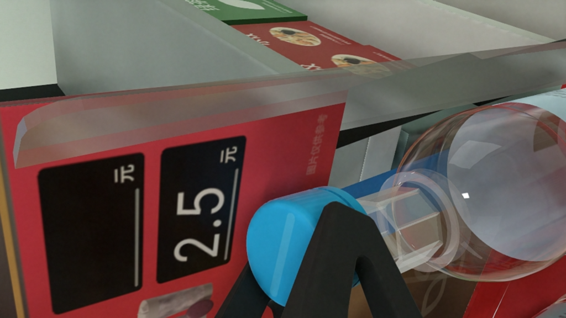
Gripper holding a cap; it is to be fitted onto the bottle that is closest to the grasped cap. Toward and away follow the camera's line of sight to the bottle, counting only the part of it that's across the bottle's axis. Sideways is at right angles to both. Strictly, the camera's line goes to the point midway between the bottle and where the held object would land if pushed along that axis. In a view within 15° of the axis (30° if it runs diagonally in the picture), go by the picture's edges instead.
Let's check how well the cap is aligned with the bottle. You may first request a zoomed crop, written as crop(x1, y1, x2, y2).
crop(230, 90, 440, 300)
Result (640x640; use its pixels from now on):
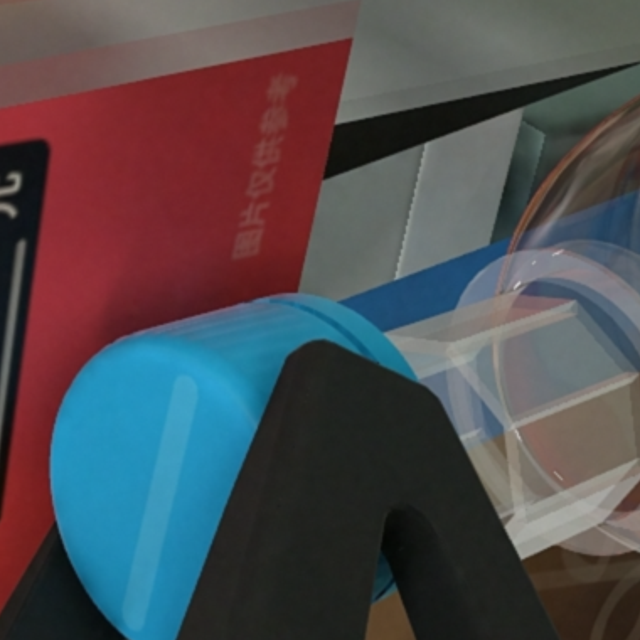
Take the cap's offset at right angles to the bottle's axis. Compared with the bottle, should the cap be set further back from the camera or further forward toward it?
Further forward
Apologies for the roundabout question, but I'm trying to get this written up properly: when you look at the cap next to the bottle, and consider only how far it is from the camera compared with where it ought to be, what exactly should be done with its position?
Move it closer to the camera
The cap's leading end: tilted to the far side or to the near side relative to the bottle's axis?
Far side
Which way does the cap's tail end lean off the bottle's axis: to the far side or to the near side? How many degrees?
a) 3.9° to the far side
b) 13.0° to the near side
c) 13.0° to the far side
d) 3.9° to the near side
b
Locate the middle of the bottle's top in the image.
(430, 453)
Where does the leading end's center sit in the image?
(309, 450)
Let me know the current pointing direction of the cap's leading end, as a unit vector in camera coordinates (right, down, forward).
[0.68, -0.12, 0.72]
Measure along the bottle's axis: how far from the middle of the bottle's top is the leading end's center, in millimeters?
10.6 mm
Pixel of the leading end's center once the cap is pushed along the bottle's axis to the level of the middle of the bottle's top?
(392, 420)
